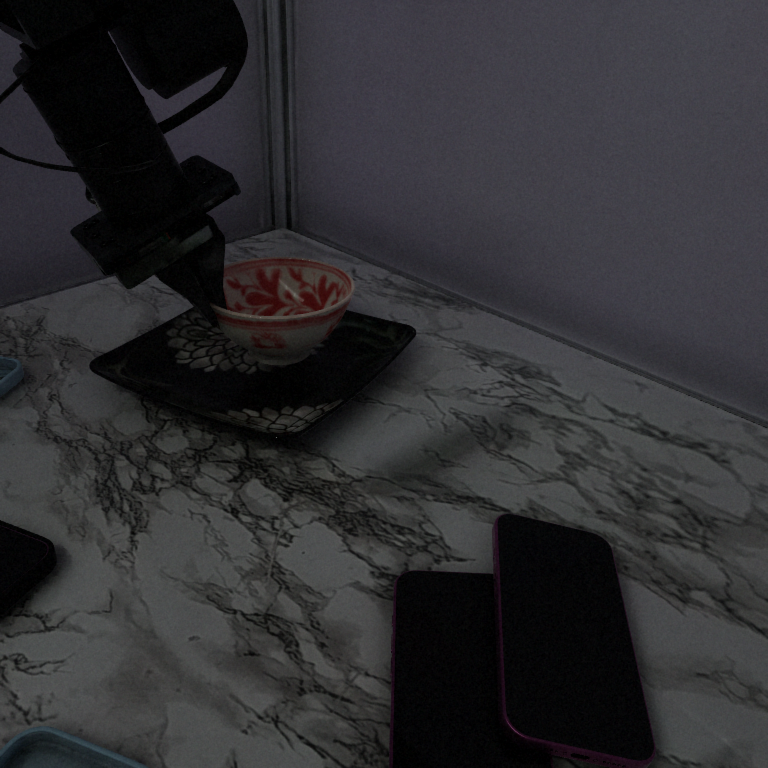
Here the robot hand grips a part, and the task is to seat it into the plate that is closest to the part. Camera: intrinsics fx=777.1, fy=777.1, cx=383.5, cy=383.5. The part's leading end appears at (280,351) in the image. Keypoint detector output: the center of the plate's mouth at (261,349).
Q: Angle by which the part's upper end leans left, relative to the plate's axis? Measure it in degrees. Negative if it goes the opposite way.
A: 0

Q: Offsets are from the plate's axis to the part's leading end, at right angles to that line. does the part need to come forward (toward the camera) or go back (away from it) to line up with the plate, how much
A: back, 4 mm

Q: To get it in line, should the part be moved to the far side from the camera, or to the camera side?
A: To the far side from the camera, 4 mm.
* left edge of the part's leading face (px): (248,352)
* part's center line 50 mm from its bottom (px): (277,292)
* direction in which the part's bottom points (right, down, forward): [-0.03, 0.86, 0.50]
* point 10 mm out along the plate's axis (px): (261,338)
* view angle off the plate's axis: 62°

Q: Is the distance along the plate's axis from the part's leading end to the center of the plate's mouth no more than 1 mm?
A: yes
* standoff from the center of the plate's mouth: 0 mm
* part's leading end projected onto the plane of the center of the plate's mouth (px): (280,351)
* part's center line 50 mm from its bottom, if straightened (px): (277,293)
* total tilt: 1°
